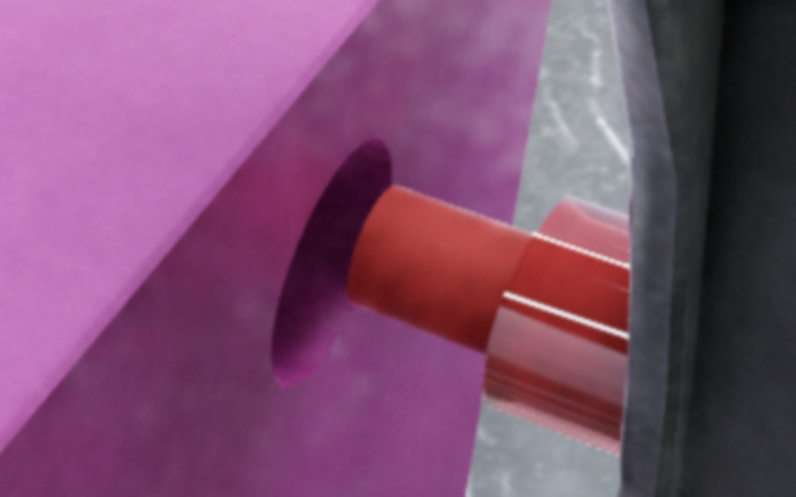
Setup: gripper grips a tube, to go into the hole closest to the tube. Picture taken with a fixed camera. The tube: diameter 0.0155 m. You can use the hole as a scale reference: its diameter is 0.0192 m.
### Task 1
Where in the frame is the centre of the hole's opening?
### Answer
(332, 265)

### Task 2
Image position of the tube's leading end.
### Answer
(375, 245)

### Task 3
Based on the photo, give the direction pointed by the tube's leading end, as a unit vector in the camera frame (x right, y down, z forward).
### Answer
[-0.86, -0.40, 0.33]

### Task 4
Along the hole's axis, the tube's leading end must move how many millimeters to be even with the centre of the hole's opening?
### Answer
3 mm

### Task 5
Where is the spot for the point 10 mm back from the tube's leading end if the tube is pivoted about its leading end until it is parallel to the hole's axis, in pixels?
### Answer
(502, 294)

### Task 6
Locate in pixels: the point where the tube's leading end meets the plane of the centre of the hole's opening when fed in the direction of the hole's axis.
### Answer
(333, 229)

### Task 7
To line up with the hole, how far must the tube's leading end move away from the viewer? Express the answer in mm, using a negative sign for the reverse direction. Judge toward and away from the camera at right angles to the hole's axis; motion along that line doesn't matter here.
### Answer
3

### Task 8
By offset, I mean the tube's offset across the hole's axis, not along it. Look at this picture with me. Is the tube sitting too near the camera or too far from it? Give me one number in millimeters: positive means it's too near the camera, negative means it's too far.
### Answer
+3 mm
